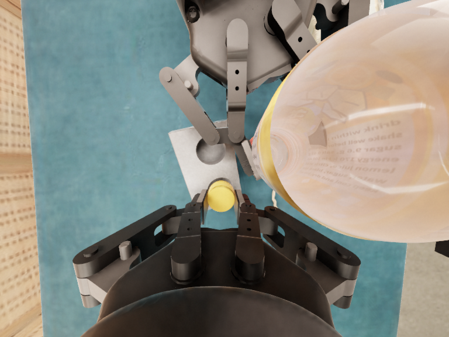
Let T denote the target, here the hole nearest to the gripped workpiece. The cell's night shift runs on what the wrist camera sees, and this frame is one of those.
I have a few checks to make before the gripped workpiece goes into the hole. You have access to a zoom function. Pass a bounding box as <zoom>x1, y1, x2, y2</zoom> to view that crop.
<zoom>170, 140, 270, 240</zoom>
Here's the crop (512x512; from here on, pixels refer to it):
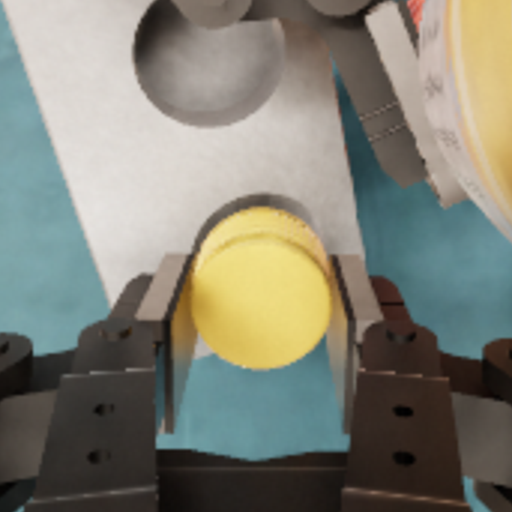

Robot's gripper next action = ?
Tilt the gripped workpiece's tail end 7° right and 14° away from the camera, pivoting on its leading end. Then push it straight in.
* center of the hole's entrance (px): (259, 255)
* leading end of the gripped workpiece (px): (262, 271)
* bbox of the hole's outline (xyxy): [191, 193, 324, 313]
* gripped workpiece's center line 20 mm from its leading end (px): (261, 304)
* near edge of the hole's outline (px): (238, 197)
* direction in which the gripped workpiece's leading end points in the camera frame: [-0.01, -0.17, 0.99]
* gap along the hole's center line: 7.7 mm
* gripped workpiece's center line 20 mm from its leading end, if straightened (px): (280, 320)
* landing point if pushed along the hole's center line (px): (256, 255)
